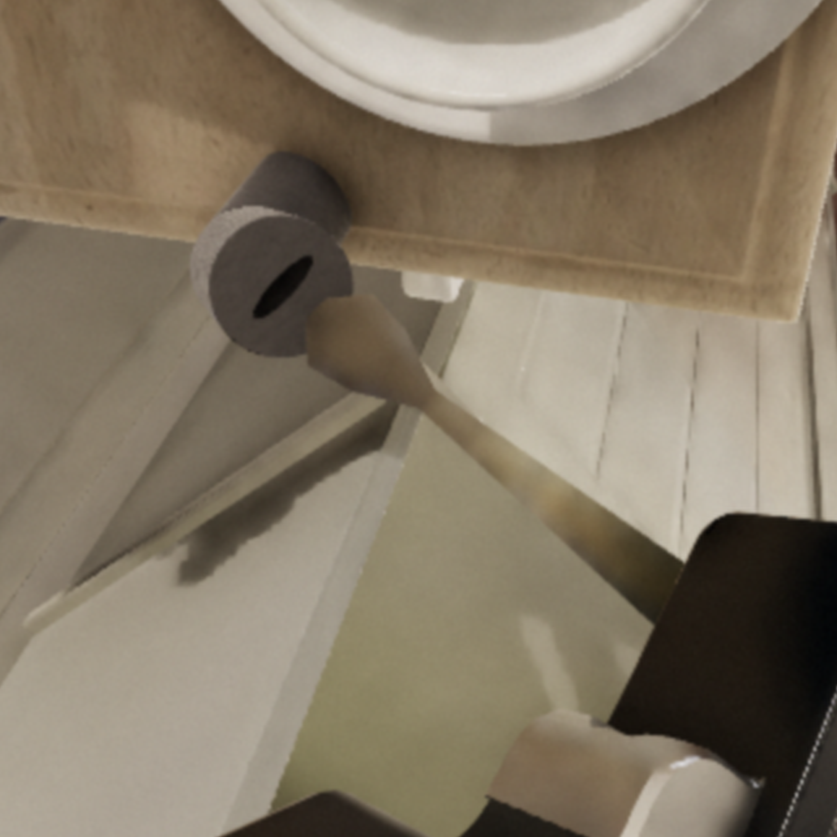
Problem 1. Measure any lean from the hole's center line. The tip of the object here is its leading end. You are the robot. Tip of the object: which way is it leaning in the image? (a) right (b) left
b

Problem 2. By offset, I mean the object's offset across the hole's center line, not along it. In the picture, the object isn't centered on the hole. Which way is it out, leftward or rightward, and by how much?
Rightward, 1 mm

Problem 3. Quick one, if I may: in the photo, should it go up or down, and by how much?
Up, 1 mm

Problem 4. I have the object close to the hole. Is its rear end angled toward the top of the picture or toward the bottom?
Bottom
